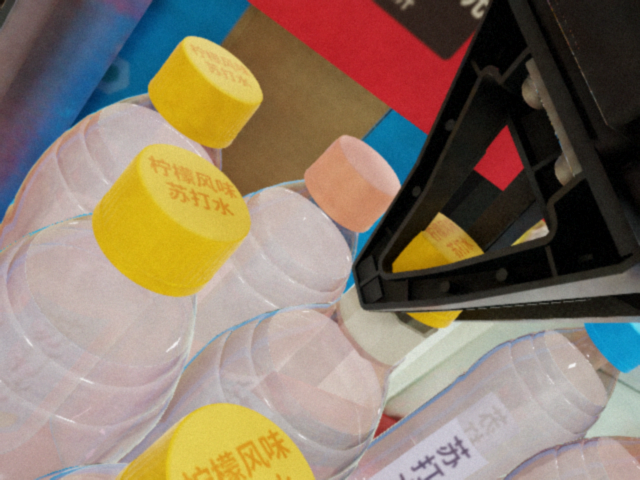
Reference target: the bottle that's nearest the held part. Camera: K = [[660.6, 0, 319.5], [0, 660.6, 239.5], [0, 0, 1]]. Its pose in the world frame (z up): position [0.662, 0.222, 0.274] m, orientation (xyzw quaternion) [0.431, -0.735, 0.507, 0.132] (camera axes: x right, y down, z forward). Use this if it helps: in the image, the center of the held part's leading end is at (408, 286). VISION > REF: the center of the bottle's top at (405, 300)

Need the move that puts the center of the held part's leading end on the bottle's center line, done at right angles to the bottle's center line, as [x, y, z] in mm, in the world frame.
[-2.6, 2.3, 0.0]

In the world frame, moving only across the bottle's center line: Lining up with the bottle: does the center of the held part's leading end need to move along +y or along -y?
+y

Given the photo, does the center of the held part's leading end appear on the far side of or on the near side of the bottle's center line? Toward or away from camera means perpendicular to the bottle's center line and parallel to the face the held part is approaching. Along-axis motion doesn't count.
far side

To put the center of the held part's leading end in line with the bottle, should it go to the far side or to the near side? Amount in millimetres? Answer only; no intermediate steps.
2.6 mm to the near side

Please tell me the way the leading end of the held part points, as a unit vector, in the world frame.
[-0.11, 0.02, -0.99]

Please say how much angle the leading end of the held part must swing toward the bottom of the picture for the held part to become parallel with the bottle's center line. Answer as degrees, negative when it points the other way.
-6

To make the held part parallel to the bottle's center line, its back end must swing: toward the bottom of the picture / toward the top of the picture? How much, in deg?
6 degrees down

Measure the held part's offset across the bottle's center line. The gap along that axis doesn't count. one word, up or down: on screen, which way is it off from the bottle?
up

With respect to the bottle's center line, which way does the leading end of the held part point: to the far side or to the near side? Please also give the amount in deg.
2 degrees to the near side

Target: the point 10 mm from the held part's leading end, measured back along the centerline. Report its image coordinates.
(431, 261)

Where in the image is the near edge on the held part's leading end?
(391, 300)

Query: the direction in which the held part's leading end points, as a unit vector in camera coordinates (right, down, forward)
[-0.58, 0.71, 0.40]

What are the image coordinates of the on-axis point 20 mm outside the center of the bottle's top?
(457, 255)

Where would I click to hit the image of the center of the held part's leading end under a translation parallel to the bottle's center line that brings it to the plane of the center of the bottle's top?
(402, 291)
